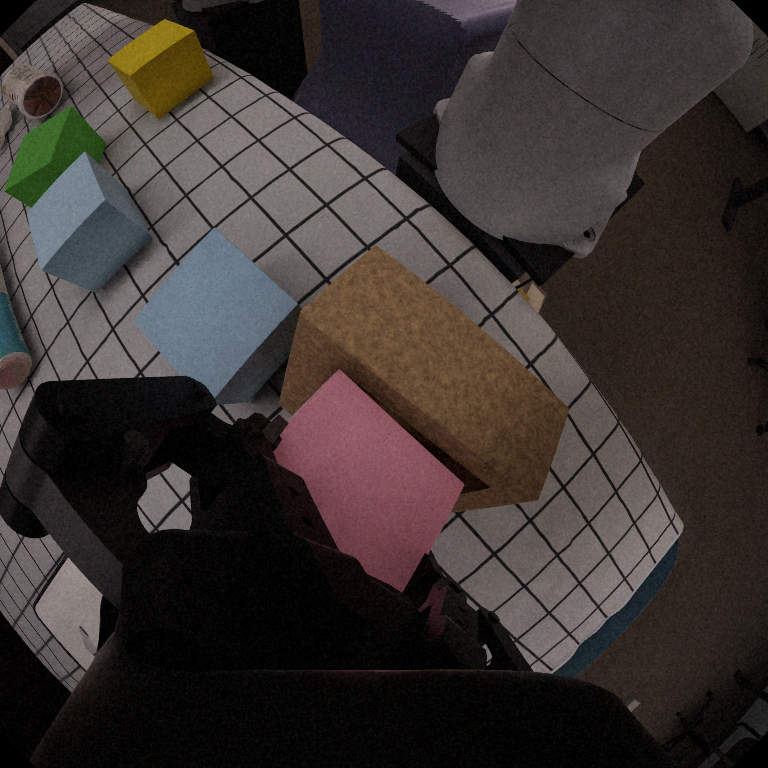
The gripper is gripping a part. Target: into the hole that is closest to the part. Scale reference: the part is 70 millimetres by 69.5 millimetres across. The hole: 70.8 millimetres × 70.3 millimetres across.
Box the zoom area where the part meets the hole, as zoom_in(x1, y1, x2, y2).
zoom_in(260, 280, 570, 590)
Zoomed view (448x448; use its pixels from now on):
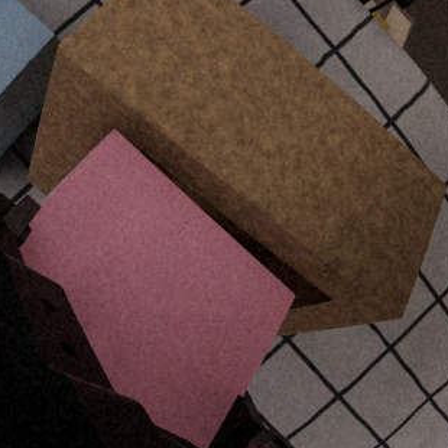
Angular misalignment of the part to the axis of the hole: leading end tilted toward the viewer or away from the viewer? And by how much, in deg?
5 degrees away
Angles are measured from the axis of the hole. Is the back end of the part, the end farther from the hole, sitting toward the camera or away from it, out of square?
Toward the camera
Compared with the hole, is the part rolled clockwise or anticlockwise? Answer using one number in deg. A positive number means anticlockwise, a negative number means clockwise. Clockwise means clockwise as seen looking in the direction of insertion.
-8
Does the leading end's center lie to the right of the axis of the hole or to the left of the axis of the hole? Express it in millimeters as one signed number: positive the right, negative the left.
-13.0
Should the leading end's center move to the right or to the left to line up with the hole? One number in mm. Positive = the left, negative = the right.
-13.0
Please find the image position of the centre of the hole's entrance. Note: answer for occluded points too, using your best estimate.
(194,253)
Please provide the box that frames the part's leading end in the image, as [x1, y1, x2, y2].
[46, 126, 297, 313]
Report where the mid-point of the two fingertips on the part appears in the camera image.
(111,311)
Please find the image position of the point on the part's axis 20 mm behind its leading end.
(120,288)
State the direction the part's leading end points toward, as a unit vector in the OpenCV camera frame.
[0.50, -0.65, 0.57]
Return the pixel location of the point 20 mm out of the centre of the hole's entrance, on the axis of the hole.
(162,301)
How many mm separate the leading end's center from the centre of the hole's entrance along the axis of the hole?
5.8 mm
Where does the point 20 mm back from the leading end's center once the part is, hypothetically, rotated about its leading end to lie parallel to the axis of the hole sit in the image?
(119,290)
